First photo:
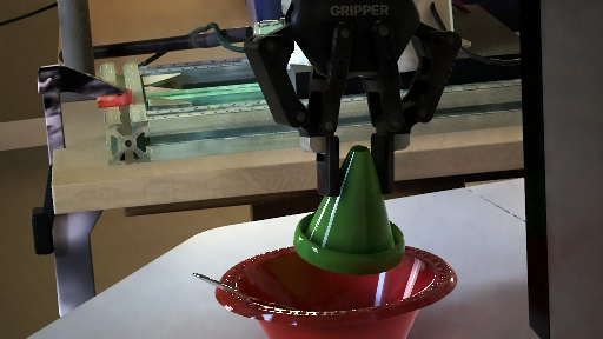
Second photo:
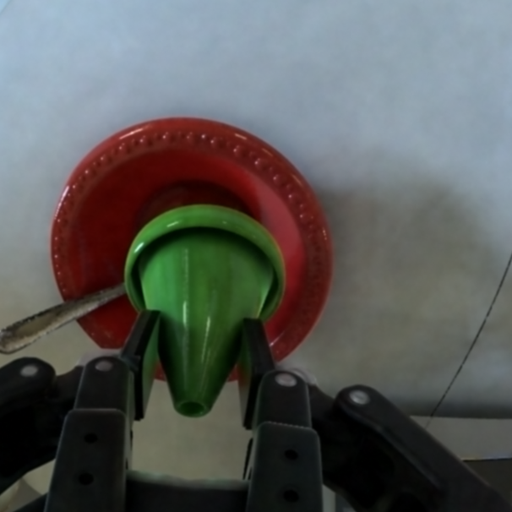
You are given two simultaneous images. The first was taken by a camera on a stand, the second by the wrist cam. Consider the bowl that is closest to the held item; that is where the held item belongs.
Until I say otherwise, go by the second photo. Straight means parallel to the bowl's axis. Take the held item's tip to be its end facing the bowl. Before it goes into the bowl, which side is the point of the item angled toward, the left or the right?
It's angled toward the left.
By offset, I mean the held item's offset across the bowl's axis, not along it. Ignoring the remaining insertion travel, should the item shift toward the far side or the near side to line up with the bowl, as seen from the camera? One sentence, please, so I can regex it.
It should shift toward the far side.
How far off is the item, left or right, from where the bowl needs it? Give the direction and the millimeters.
10.3 mm right
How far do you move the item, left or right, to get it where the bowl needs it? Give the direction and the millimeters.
10.3 mm left
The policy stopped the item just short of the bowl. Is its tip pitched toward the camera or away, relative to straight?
Its tip is pitched toward the camera.
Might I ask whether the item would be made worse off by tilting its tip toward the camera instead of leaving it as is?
Yes
